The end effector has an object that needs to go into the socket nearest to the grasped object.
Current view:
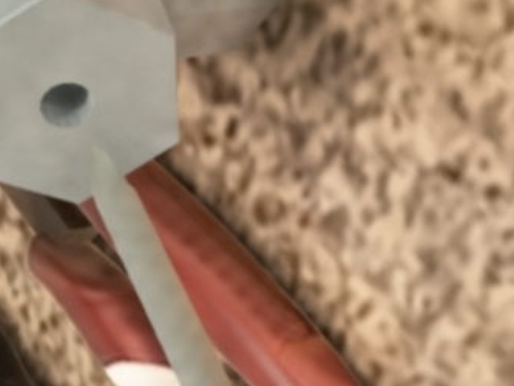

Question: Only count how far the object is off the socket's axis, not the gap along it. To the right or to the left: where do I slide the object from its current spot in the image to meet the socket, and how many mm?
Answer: To the left, 1.3 mm
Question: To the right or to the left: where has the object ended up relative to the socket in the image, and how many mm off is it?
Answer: To the right, 1.3 mm
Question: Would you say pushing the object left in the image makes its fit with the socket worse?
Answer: No
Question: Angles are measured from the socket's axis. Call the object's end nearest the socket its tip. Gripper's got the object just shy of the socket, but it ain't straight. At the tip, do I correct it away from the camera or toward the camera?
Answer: Away
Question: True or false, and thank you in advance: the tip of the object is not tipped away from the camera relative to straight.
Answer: True
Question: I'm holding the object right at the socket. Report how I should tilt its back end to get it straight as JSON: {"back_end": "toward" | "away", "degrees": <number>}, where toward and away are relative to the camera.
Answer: {"back_end": "toward", "degrees": 4}
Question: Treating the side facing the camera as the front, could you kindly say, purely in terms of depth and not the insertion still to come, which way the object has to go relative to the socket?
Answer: Toward the front
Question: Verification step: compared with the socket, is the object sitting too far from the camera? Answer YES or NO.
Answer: YES
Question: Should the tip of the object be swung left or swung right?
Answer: It should be swung right.
